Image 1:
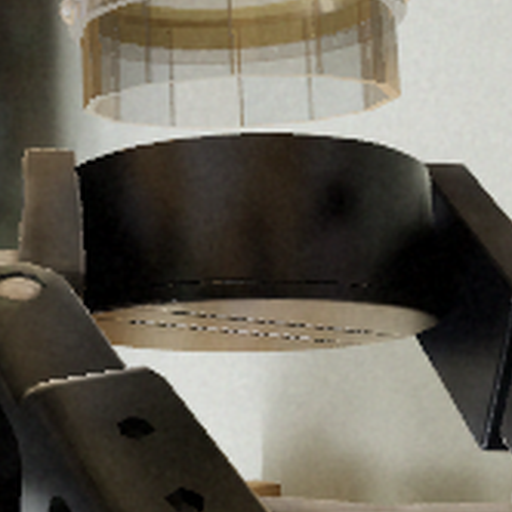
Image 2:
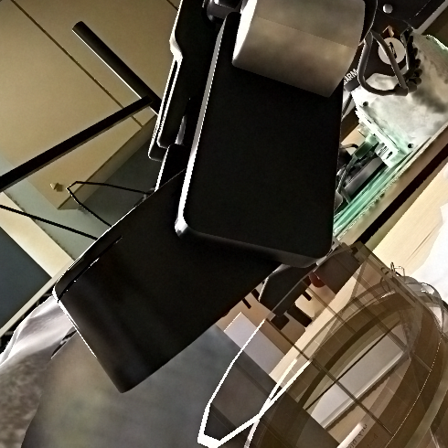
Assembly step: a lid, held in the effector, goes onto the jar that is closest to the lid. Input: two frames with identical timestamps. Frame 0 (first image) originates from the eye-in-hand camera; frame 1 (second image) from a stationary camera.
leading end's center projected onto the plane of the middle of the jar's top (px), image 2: x=284, y=332
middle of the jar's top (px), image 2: x=284, y=333
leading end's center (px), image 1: x=239, y=185
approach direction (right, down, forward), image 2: [0.72, 0.69, -0.02]
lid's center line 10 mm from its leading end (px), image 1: x=243, y=257
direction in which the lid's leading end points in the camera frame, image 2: [0.64, 0.76, -0.13]
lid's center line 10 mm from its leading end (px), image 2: x=204, y=244
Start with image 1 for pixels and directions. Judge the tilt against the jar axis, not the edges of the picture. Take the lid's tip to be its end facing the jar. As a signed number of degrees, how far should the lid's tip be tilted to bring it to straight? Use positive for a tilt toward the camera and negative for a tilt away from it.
+9°
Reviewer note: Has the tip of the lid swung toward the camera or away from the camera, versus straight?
The tip has swung 9° away from the camera.
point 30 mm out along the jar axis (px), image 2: x=164, y=216
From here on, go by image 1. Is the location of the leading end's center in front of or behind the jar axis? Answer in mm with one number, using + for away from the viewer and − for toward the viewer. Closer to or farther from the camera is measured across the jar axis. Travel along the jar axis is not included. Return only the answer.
-0.3
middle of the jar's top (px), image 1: x=238, y=105
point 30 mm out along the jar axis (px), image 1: x=249, y=323
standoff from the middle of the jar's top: 11.3 mm
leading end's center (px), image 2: x=239, y=288
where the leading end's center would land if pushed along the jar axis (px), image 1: x=235, y=105
